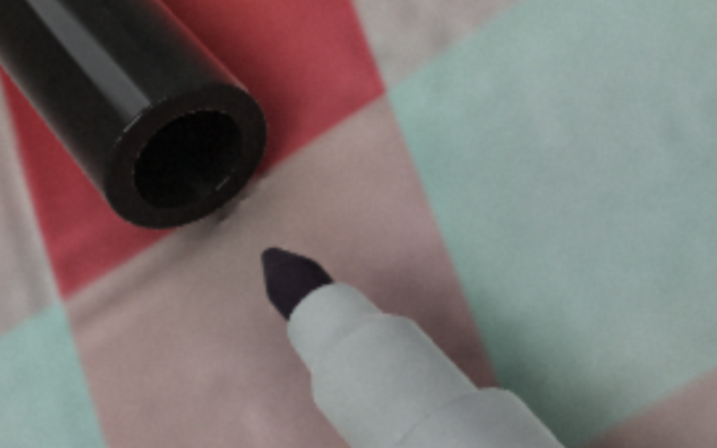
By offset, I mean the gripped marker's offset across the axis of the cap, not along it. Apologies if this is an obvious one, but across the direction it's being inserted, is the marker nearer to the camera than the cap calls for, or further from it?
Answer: nearer
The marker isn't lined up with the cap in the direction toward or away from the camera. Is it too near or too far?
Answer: Too near
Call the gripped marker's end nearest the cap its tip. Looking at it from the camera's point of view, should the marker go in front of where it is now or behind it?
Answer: behind
